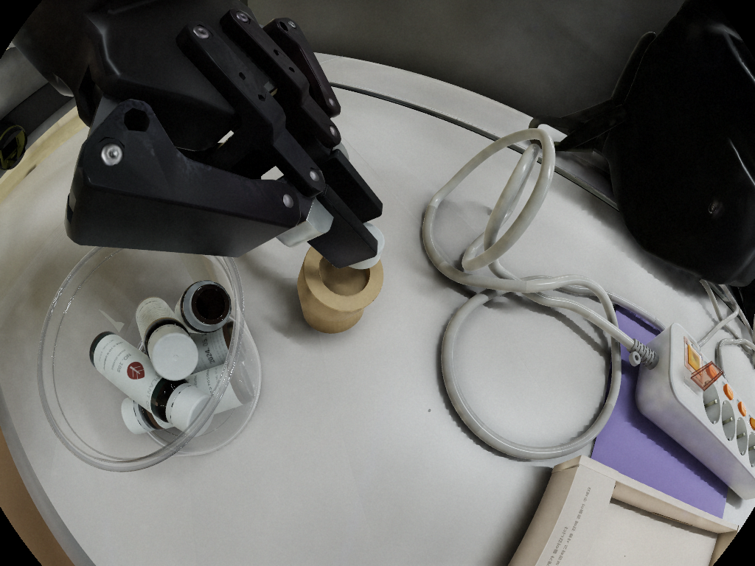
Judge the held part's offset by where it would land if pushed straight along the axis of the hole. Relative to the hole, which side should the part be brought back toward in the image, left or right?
Left
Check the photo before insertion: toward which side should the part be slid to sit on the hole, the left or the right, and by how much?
The left, 4.4 mm
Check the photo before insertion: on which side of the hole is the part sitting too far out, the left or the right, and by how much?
The right, 4.4 mm
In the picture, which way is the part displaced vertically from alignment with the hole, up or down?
Up
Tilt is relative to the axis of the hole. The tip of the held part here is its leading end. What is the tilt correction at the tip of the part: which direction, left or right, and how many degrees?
Left, 7°
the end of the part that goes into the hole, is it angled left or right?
right
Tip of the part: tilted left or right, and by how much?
Right by 7°
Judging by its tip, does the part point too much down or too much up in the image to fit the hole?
down
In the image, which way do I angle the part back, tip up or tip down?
Tip up
